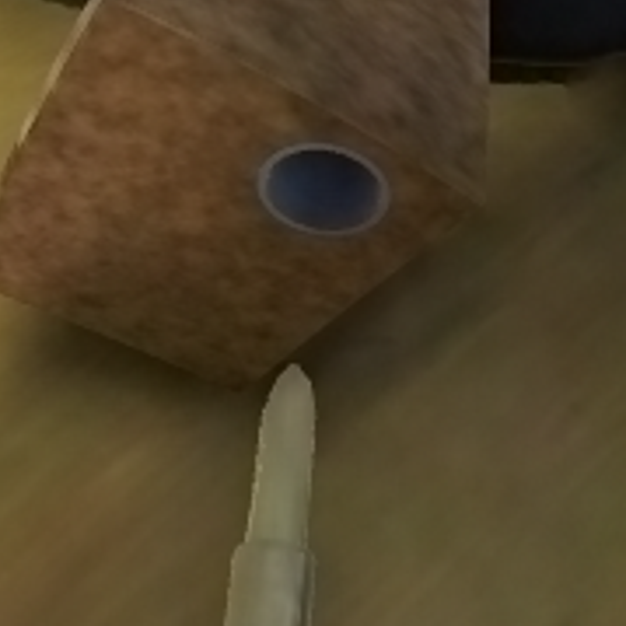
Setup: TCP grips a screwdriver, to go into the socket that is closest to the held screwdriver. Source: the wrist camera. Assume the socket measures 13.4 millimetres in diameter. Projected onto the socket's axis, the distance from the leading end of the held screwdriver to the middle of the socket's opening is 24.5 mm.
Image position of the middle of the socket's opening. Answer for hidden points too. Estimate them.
(323, 191)
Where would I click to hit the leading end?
(293, 366)
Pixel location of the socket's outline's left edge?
(265, 181)
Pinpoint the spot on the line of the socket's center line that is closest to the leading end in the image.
(292, 355)
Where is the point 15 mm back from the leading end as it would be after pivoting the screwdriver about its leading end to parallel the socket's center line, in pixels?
(270, 491)
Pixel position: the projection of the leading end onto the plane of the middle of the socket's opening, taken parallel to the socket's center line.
(323, 203)
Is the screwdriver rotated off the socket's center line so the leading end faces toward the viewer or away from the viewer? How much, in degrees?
0°
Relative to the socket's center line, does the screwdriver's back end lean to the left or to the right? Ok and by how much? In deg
4° right
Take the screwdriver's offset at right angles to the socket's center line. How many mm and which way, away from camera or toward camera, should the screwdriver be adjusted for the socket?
2 mm toward the camera.
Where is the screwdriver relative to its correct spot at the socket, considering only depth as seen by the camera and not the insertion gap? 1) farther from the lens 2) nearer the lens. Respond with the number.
1
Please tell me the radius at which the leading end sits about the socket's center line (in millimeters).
2
